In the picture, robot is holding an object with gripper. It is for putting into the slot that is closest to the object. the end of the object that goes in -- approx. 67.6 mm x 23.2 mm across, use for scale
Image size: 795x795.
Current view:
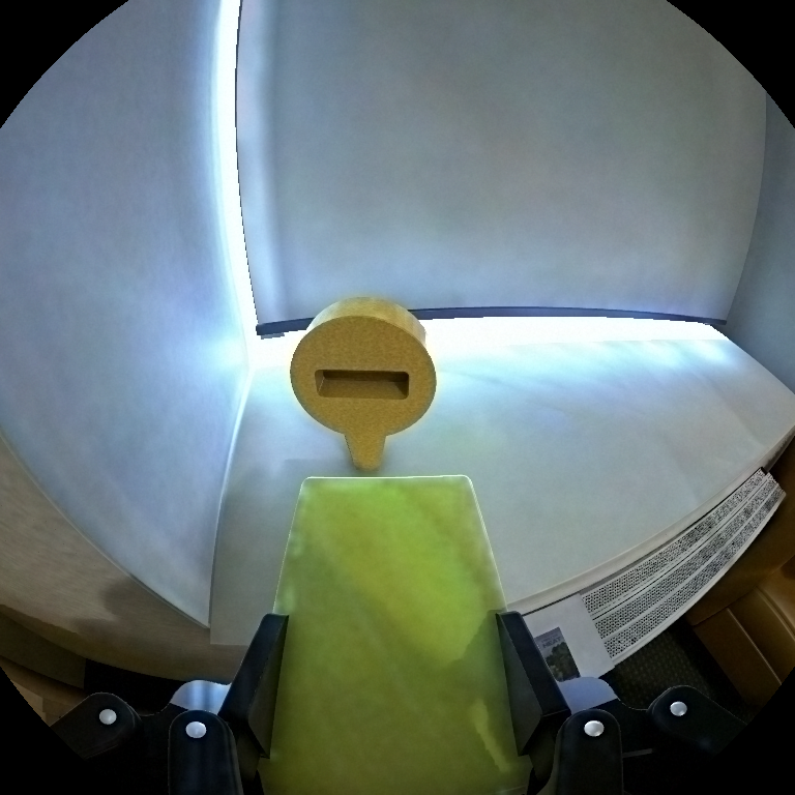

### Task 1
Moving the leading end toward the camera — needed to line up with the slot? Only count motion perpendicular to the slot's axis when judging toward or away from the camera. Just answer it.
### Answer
No

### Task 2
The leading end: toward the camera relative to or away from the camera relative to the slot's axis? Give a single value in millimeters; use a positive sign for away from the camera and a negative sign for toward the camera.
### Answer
-31.5

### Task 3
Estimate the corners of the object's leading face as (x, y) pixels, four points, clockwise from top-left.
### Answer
[305, 474], [468, 472], [461, 506], [312, 508]

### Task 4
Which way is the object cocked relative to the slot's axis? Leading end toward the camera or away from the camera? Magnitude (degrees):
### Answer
Away, 9 deg

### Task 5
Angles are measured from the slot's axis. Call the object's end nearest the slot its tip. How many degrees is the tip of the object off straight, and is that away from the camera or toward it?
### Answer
9°, away from the camera

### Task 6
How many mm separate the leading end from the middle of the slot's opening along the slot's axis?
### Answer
115.8 mm

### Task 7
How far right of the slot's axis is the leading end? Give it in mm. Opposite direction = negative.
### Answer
21.0

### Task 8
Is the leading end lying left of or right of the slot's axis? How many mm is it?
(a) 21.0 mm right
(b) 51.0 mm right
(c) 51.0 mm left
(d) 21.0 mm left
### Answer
a

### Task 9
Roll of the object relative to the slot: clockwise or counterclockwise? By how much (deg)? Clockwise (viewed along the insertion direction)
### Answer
0 deg

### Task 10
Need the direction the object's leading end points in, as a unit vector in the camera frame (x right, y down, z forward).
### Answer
[-0.04, -0.49, 0.87]

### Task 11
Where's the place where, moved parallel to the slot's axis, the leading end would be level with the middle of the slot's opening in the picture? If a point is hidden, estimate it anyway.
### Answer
[396, 352]

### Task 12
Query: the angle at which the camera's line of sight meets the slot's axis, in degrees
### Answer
36 deg

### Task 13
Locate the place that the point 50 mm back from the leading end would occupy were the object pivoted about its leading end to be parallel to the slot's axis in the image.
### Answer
[379, 610]

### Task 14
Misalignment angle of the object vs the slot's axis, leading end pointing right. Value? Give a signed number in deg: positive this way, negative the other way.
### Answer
-3

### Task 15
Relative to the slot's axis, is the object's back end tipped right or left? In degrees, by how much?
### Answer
Right, 3 deg

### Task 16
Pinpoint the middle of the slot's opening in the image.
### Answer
[361, 384]

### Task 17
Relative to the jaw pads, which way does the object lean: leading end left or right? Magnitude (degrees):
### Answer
Left, 1 deg
